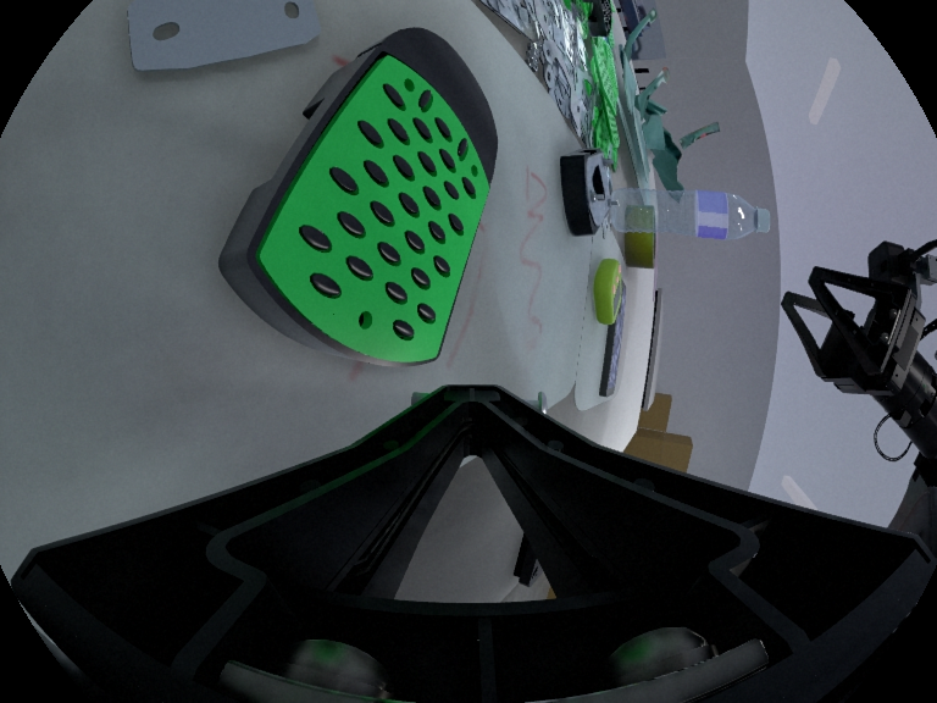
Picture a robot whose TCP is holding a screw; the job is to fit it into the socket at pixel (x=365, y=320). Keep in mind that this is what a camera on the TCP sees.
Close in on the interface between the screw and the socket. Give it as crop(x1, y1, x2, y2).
crop(270, 300, 500, 530)
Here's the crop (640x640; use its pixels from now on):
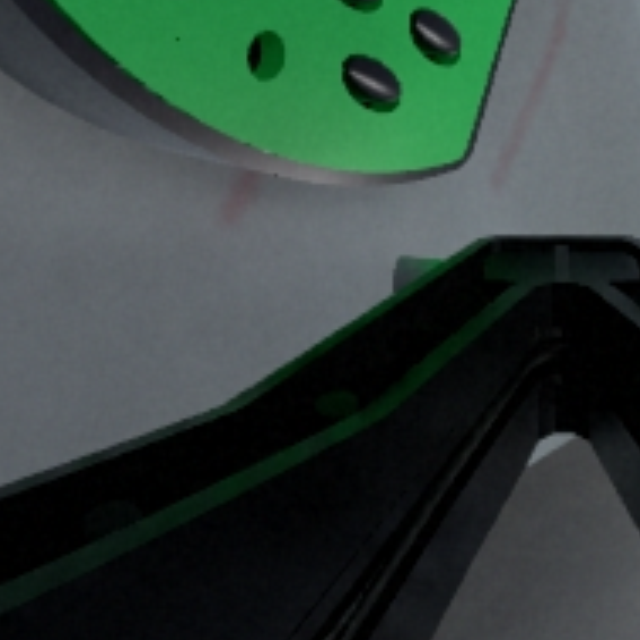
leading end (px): (399, 278)
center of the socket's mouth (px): (266, 55)
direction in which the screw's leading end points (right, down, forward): [-0.99, -0.05, 0.13]
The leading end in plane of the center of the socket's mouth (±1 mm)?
no
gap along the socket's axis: 1.07 cm
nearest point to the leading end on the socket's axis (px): (356, 65)
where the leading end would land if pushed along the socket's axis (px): (312, 253)
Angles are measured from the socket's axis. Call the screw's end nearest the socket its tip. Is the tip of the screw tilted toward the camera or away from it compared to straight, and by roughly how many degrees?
Toward the camera, 24°
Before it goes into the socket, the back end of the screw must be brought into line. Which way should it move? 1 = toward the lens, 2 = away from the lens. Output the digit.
1
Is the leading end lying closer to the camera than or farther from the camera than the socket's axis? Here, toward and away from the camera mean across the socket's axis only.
farther
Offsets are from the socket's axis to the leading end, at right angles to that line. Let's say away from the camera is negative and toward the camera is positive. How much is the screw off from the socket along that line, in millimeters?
-10.2 mm
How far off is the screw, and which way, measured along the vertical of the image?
16.1 mm toward the bottom
